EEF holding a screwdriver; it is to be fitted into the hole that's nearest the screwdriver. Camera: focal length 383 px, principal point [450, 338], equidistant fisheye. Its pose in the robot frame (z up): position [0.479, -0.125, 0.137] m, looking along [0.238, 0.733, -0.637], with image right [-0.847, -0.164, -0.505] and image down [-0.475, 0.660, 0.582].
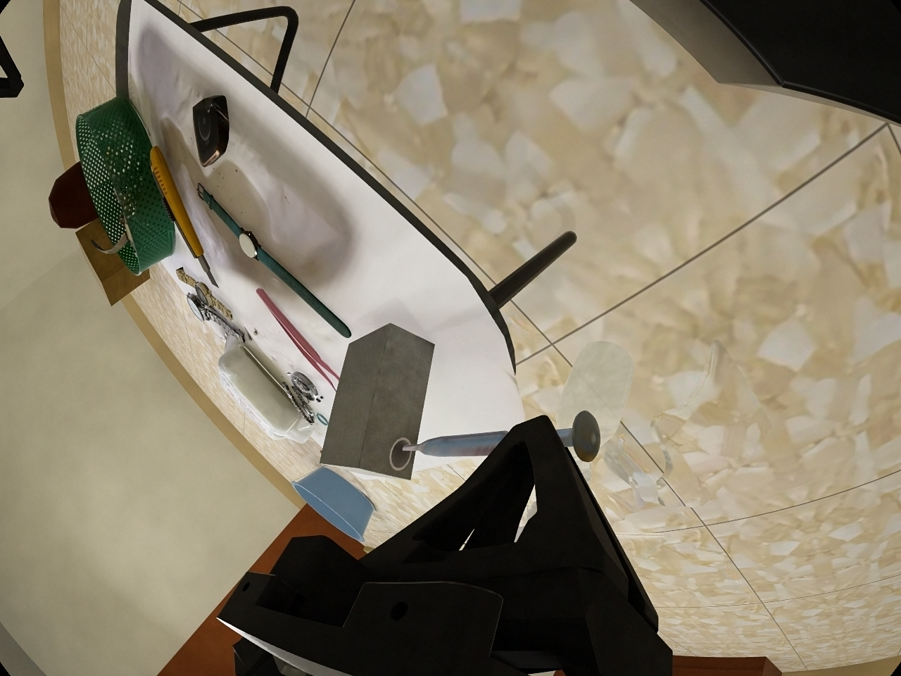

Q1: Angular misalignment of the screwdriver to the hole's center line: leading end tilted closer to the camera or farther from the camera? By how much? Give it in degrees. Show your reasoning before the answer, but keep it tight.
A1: If it were straight, the screwdriver would be seen about 33° from end-on
It's seen about 32° from end-on
Its rear end leans 33 - 32 = 1° closer to the camera, so its leading end points farther from the camera
Answer: farther, 1 deg
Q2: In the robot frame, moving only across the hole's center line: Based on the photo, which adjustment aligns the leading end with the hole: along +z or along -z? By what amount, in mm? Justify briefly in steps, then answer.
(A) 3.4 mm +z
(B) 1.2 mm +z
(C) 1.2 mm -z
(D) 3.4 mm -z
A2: Move down in the image ≈ 3.2 mm, along [-0.54, 0.42, 0.73]
Move farther from the camera ≈ -1.5 mm, along [-0.58, 0.45, -0.68]
z: 3.2 × 0.73 + -1.5 × -0.68 = 3.4 mm
Answer: A
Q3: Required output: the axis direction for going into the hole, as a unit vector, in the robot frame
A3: [0.61, 0.79, 0.00]
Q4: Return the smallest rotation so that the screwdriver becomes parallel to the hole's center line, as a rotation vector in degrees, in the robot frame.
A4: [1, 0, -1]
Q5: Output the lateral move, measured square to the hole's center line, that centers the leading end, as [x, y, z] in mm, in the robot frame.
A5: [-0.8, 0.7, 3.4]
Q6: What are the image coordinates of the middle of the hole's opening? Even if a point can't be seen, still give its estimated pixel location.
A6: [400, 454]
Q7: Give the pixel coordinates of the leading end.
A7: [403, 447]
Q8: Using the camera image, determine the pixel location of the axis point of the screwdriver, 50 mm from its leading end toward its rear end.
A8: [466, 446]
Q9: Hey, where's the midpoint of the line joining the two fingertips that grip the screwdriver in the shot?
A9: [536, 430]
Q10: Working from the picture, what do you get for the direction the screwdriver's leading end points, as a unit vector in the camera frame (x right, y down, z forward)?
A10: [-0.63, 0.24, 0.74]
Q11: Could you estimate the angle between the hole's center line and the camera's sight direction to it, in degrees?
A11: 33 deg
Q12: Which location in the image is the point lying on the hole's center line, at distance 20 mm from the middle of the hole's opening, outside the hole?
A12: [423, 454]
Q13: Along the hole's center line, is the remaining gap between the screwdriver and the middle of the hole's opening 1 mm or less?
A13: yes
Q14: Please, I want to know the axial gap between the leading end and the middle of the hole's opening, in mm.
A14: 0.2 mm
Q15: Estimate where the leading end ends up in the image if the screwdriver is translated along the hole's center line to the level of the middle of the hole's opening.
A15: [403, 447]
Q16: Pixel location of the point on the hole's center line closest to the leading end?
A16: [401, 454]
